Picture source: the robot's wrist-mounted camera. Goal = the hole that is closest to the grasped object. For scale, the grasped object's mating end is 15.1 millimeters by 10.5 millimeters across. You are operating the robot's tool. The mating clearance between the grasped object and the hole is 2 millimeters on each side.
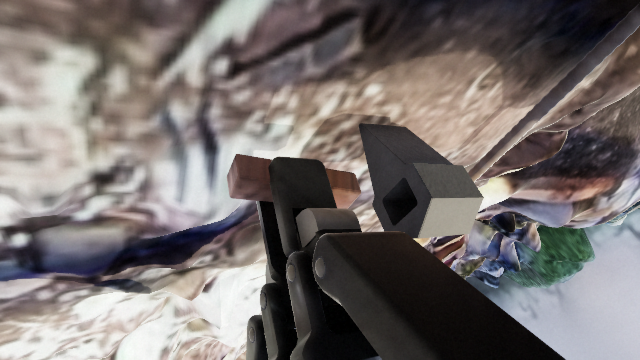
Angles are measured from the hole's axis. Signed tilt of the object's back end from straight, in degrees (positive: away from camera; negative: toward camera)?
+4°
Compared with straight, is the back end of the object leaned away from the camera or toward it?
Away from the camera
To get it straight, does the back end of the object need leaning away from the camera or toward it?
Toward the camera
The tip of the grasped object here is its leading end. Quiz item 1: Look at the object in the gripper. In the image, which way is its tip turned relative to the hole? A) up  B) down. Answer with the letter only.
B
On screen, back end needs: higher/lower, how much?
Lower, 6°
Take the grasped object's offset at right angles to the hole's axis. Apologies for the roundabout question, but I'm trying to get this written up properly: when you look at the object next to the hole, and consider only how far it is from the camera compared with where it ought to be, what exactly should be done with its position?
Move it closer to the camera
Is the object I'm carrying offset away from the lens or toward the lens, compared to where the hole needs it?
It's offset away from the lens.
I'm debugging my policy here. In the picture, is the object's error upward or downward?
Upward
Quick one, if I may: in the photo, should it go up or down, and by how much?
Down, 4 mm
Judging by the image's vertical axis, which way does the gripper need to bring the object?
Down
